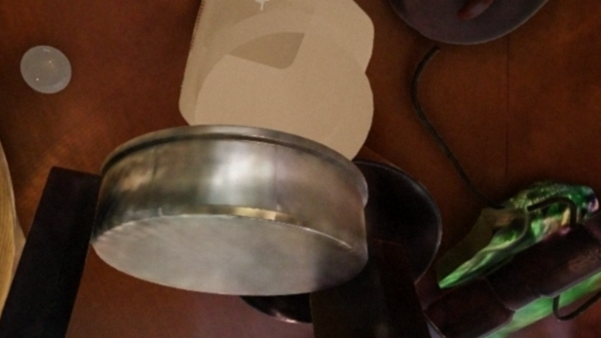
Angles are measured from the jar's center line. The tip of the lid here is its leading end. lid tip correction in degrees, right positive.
-8

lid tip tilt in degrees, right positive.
8

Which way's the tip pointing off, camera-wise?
Toward the camera.

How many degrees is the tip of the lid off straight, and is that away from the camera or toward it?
30°, toward the camera

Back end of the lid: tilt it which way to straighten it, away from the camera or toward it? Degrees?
Toward the camera, 30°

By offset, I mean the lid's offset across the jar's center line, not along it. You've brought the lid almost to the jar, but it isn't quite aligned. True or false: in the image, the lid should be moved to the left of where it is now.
False

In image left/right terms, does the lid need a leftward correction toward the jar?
No

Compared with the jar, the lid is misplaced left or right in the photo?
Left
